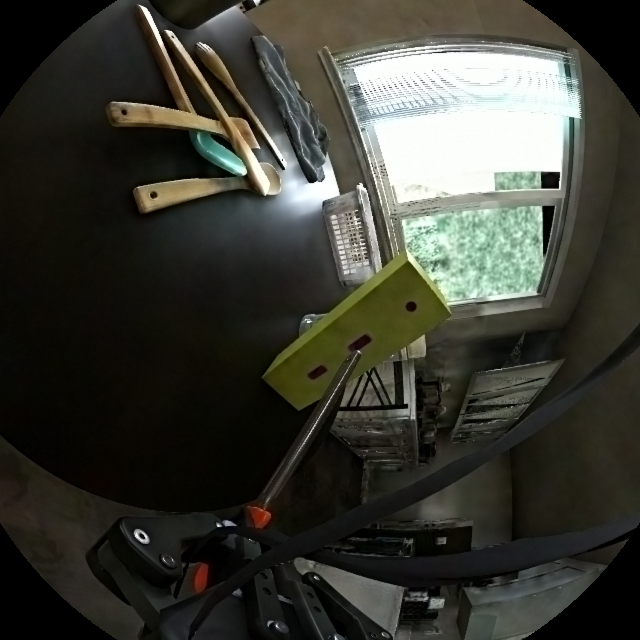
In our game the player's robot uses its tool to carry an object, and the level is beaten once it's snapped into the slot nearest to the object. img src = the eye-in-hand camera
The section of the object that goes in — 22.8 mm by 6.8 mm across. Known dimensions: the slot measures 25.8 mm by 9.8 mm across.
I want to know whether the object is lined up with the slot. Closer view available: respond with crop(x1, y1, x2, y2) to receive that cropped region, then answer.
crop(310, 310, 410, 410)
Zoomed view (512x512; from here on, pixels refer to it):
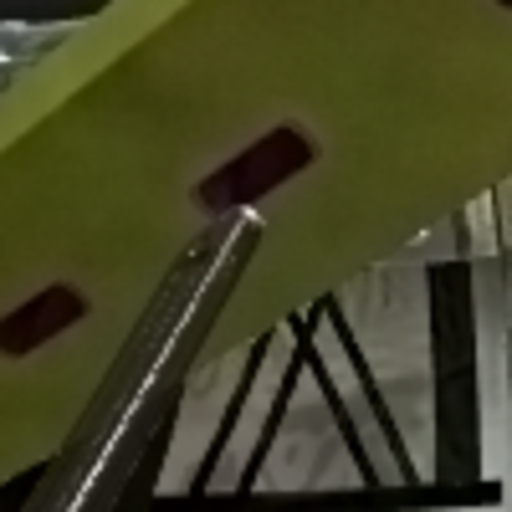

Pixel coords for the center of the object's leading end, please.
(231, 223)

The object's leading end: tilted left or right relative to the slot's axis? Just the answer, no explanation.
Right

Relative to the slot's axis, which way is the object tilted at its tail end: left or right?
Left

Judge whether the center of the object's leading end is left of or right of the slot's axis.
Left

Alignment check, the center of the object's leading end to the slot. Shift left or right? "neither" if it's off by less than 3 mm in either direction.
neither

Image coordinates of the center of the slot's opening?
(254, 172)

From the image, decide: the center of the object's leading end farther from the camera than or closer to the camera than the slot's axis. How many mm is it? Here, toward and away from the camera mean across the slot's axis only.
Farther, 7 mm

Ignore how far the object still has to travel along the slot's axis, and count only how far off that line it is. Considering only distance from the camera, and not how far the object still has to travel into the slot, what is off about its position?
It is too far from the camera

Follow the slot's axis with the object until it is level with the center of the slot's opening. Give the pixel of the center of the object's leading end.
(238, 198)

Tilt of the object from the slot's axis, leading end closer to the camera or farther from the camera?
Closer

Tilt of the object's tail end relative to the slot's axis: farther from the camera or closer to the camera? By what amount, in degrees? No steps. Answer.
Farther, 6°

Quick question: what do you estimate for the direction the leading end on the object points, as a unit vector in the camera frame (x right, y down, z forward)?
[0.43, -0.48, 0.76]

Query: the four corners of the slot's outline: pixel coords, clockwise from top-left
(191, 189), (286, 121), (319, 155), (223, 221)
